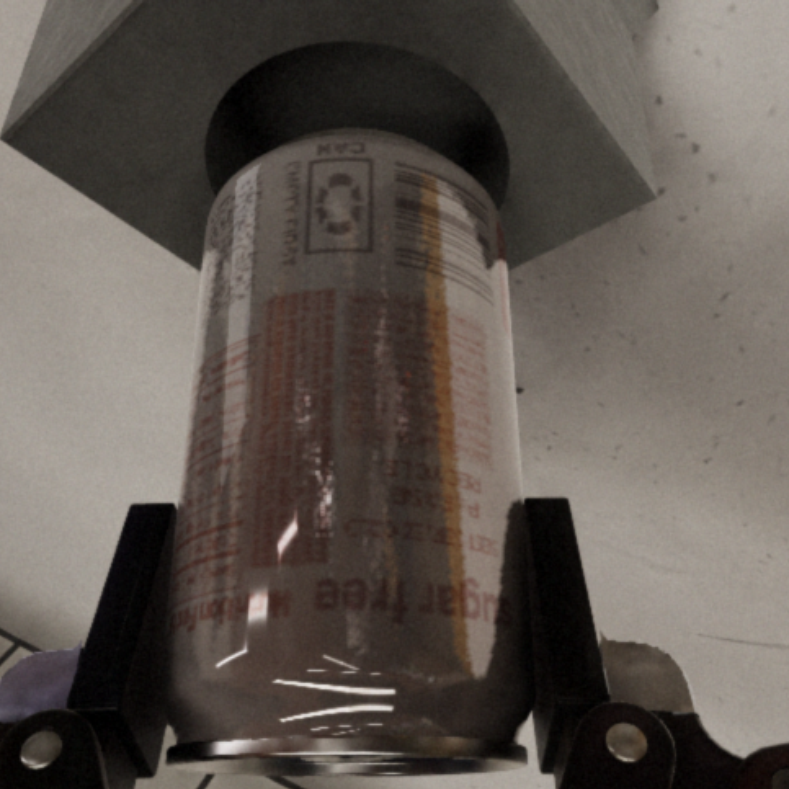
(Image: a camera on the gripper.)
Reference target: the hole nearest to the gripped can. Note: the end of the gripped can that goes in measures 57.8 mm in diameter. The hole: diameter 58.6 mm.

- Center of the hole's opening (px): [357, 179]
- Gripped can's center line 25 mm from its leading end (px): [355, 320]
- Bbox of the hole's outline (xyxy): [206, 41, 509, 278]
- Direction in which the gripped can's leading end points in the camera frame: [-0.01, -0.92, 0.39]
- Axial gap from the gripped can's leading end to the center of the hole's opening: 2.6 mm
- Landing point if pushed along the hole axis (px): [357, 204]
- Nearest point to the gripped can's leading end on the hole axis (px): [357, 189]
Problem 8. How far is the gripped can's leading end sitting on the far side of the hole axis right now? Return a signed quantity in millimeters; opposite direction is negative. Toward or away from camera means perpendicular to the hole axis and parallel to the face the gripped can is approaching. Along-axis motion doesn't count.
6.7
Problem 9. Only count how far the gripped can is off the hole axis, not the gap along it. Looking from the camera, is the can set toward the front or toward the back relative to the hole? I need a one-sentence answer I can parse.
It is set toward the back.
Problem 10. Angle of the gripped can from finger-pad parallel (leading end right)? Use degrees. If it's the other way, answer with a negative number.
0
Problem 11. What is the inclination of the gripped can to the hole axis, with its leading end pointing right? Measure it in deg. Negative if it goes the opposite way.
-2
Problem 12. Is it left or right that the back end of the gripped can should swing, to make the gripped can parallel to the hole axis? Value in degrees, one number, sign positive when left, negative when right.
2
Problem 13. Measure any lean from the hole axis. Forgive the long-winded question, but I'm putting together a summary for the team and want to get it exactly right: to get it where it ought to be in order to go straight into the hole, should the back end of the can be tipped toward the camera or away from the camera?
Toward
